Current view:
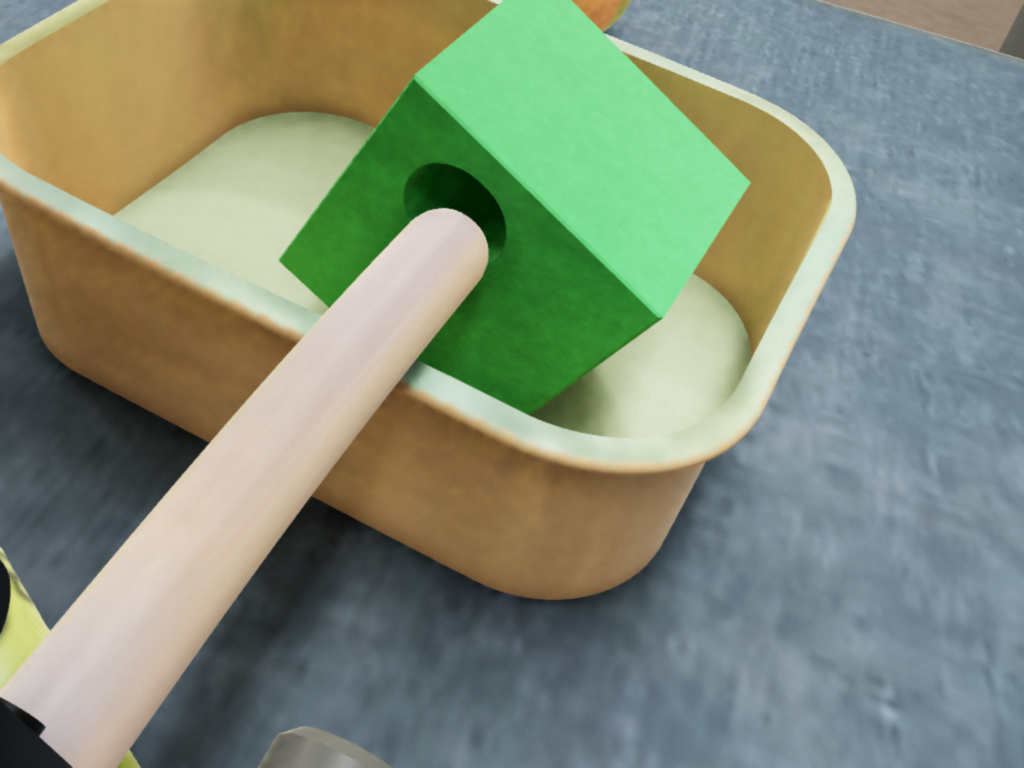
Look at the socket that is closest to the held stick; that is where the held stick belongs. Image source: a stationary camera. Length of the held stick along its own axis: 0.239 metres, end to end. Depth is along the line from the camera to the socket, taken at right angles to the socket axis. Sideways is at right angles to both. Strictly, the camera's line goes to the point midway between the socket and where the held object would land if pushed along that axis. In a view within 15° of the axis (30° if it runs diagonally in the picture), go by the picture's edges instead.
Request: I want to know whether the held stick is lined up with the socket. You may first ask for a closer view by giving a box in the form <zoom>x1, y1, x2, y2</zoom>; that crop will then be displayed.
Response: <zoom>240, 30, 610, 400</zoom>
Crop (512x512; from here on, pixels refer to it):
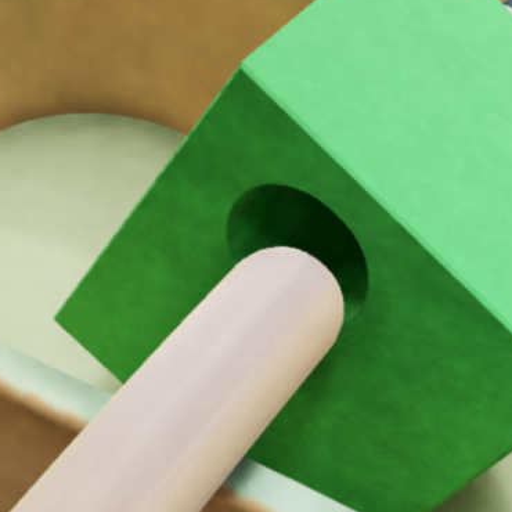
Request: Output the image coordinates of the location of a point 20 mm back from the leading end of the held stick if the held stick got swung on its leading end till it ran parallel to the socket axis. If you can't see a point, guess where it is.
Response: (215, 377)
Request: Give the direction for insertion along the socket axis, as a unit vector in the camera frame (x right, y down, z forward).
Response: [0.46, -0.61, 0.65]
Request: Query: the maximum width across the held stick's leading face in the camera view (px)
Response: 105
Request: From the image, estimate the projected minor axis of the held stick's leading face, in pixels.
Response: 77
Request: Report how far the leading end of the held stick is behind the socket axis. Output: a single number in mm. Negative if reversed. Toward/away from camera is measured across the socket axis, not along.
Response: -2.6
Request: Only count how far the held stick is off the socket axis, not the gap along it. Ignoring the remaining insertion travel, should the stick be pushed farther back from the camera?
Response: Yes.
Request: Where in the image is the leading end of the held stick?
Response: (300, 286)
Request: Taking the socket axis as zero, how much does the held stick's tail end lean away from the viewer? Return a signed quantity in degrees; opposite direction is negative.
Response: -4
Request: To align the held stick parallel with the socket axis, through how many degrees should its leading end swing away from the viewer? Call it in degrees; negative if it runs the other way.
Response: -4
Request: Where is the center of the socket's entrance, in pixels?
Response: (296, 257)
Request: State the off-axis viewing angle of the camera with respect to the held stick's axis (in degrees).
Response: 42
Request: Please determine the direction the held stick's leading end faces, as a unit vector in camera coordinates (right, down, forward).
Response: [0.39, -0.61, 0.69]
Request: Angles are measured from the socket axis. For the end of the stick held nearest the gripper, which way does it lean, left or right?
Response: right
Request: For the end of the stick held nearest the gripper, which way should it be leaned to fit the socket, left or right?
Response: left
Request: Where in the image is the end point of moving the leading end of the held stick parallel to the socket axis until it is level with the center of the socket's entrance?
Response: (322, 262)
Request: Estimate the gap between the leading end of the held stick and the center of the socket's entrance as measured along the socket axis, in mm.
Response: 5.9
